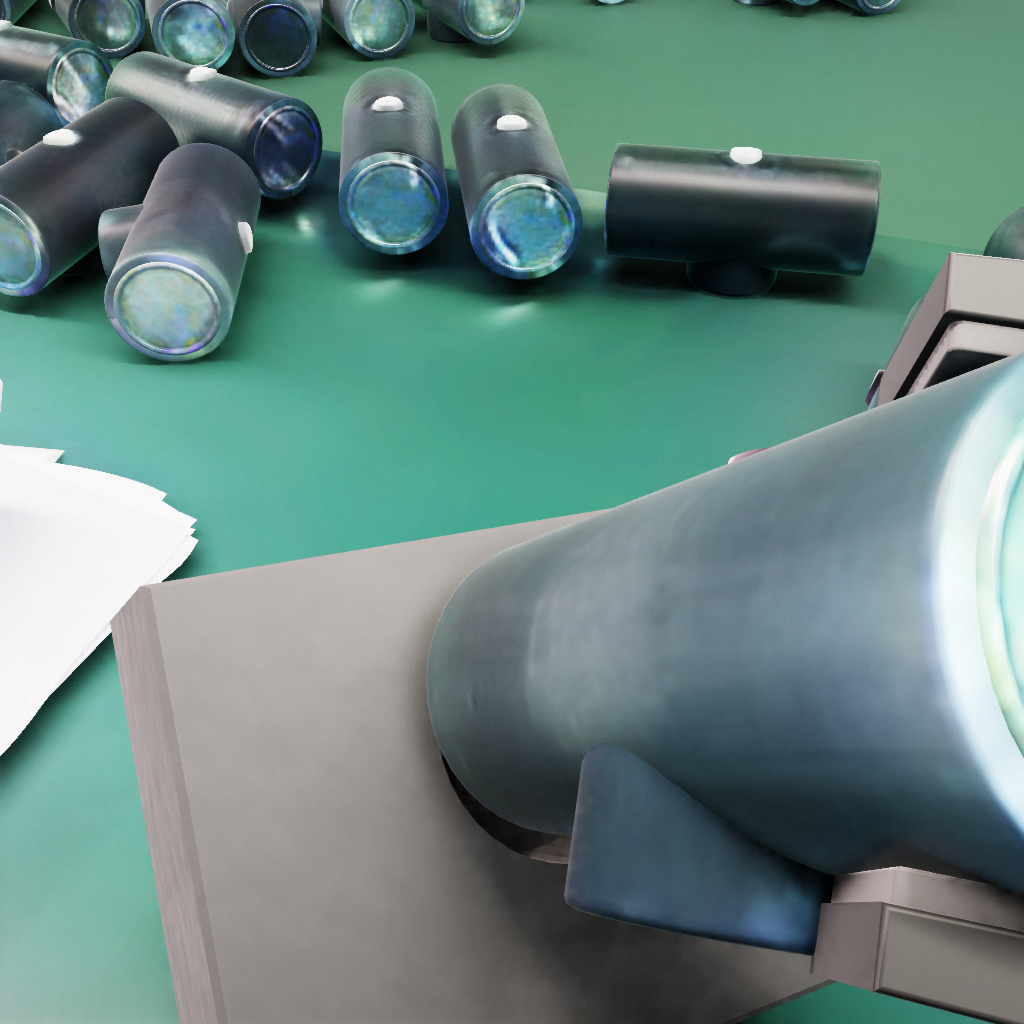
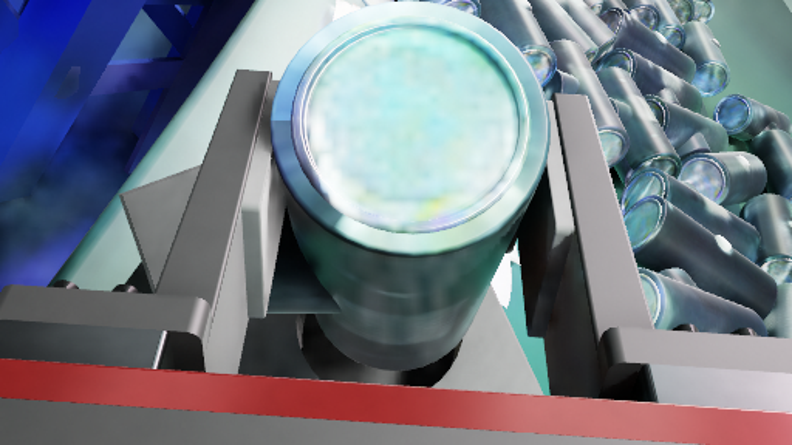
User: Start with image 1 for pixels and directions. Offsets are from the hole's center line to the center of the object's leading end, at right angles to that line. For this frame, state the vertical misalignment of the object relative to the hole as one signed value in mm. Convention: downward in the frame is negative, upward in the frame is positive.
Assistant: +6 mm
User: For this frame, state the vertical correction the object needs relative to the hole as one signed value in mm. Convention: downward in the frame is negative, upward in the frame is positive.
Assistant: -6 mm
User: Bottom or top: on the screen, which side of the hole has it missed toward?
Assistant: top
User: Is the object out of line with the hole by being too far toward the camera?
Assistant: Yes
